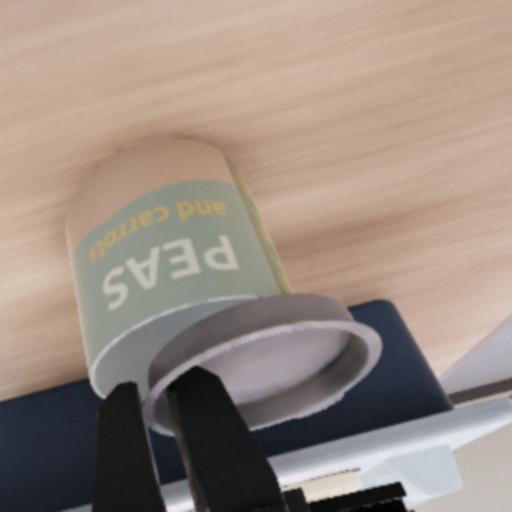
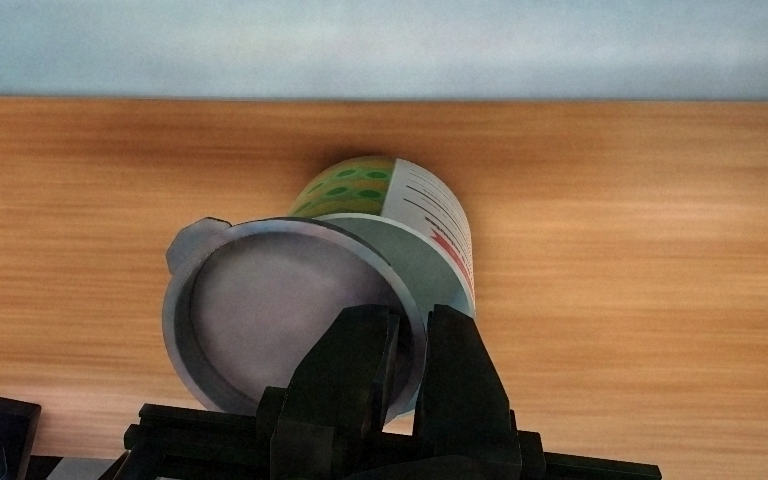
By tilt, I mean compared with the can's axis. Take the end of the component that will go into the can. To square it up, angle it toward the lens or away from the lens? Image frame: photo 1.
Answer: Toward the lens
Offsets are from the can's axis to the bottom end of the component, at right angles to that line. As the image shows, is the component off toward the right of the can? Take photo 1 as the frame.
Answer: Yes
